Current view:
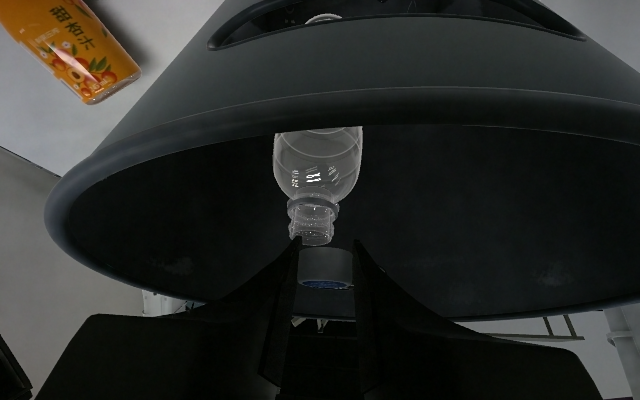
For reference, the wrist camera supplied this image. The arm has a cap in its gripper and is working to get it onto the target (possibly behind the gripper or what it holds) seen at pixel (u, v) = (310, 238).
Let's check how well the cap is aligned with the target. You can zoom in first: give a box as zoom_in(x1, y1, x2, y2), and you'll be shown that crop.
zoom_in(280, 180, 390, 290)
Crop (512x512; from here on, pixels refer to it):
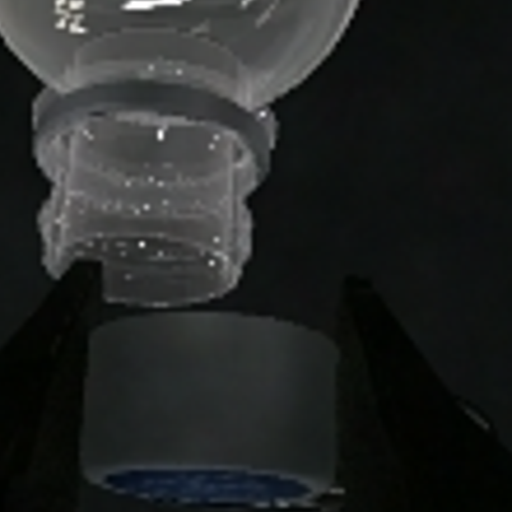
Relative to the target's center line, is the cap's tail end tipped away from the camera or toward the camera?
away
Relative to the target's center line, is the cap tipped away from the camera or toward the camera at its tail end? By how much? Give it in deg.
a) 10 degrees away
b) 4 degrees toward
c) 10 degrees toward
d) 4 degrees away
d
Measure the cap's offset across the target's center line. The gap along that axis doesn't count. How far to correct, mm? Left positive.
9 mm
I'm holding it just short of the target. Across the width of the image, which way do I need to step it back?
To the left.
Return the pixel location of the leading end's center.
(212, 347)
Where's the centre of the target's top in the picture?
(142, 272)
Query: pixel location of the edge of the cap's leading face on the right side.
(337, 354)
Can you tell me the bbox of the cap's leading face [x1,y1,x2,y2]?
[86, 311, 337, 377]
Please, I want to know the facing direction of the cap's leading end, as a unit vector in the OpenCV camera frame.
[0.05, -0.89, 0.46]
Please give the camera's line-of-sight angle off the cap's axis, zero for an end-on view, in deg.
75
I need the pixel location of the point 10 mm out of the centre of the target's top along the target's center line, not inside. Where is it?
(136, 349)
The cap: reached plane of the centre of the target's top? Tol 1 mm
no
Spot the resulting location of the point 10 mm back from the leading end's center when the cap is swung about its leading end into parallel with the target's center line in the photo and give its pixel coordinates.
(208, 428)
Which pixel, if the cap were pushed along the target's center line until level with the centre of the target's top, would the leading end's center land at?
(214, 285)
